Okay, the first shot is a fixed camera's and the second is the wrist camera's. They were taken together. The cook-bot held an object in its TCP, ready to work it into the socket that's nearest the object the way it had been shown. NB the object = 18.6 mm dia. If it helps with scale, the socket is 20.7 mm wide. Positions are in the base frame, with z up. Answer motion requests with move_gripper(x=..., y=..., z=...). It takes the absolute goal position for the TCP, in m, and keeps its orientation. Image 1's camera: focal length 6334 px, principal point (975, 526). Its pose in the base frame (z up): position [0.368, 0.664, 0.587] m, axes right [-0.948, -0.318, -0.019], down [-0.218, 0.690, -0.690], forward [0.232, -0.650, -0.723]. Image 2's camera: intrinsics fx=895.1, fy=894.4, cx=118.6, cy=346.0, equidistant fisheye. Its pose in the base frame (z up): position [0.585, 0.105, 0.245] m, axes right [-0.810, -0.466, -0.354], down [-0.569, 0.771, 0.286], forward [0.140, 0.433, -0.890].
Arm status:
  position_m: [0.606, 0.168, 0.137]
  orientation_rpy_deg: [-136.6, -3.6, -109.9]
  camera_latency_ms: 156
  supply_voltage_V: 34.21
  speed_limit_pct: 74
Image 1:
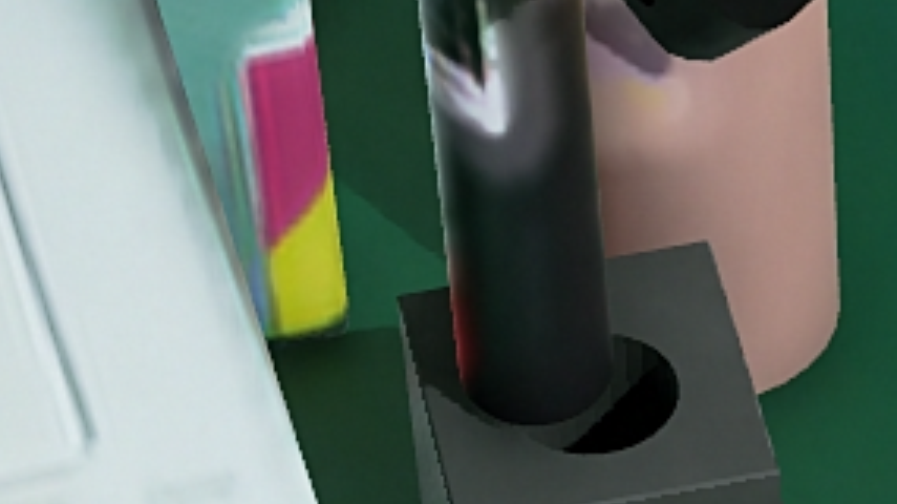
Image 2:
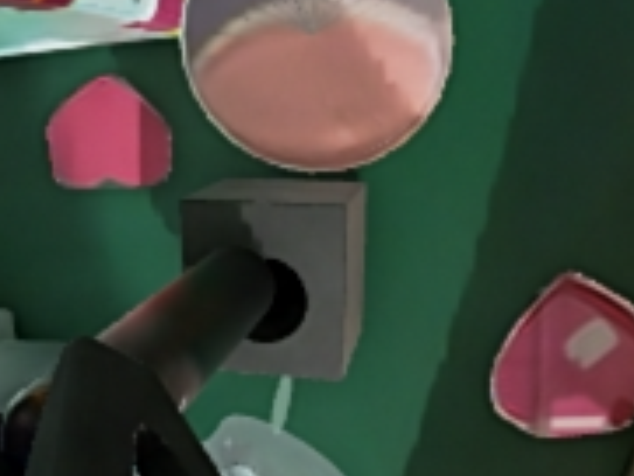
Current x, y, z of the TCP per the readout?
[0.606, 0.168, 0.137]
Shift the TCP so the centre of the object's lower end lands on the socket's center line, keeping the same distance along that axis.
move_gripper(x=0.599, y=0.168, z=0.137)
